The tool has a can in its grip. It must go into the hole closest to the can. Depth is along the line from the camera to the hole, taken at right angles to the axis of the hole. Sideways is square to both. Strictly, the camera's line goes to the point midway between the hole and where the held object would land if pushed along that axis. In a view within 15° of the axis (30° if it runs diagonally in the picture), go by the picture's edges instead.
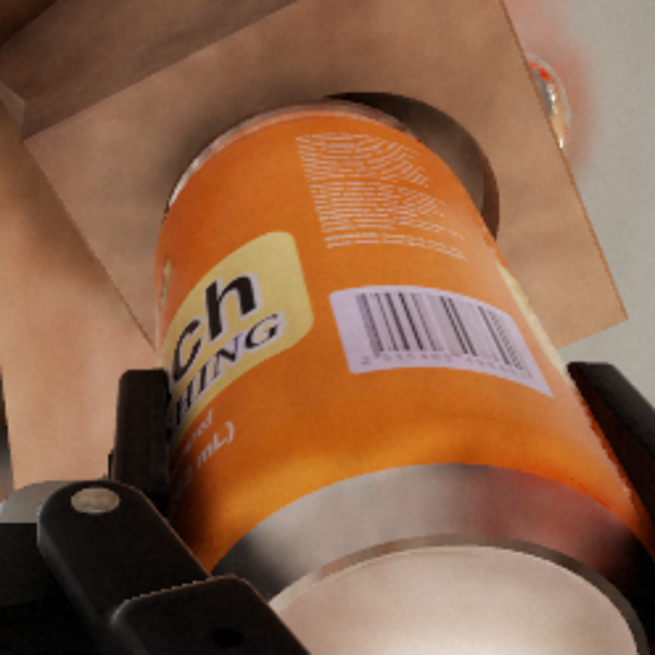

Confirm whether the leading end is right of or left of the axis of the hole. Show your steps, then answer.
Leading end at x=307, y=233, hole at x=349, y=231
Gap along the axis ≈ 5.3 mm
Pushed straight in, it lands at x=302, y=219
Its miss has a component of 40.2 px left
Scale that way ≈ 5.45 px/mm
Offset = 40.2 / 5.45 = 7.4 mm
Answer: left
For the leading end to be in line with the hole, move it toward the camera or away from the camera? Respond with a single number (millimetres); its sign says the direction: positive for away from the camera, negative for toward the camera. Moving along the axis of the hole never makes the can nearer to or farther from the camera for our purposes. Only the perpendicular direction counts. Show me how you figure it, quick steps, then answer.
Leading end at x=307, y=233, hole at x=349, y=231
Gap along the axis ≈ 5.3 mm
Pushed straight in, it lands at x=302, y=219
Its miss has a component of 26.1 px toward the camera
Scale that way ≈ 4.64 px/mm
Offset = 26.1 / 4.64 = 5.6 mm
Answer: 5.6
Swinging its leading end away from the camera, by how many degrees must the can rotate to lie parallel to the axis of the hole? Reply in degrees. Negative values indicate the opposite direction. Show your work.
Leading end at x=307, y=233
50 mm back along its center line: x=351, y=397
If it were straight, that would be at x=360, y=401
The difference has a component of 6.5 px toward the camera
At about 5.51 px/mm, that's 6.5 / 5.51 = 1.2 mm
Its rear end leans asin(1.2 / 50) = 1° that way, so its leading end points away from the camera
Answer: -1
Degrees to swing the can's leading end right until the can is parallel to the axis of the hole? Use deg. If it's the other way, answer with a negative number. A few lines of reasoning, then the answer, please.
Leading end at x=307, y=233
50 mm back along its center line: x=351, y=397
If it were straight, that would be at x=360, y=401
The difference has a component of 7.0 px left
At about 6.99 px/mm, that's 7.0 / 6.99 = 1.0 mm
Its rear end leans asin(1.0 / 50) = 1° that way, so its leading end points right
Answer: -1
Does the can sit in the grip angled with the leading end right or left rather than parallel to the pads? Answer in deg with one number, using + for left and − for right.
1
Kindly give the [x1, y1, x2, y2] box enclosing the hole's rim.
[200, 91, 499, 354]
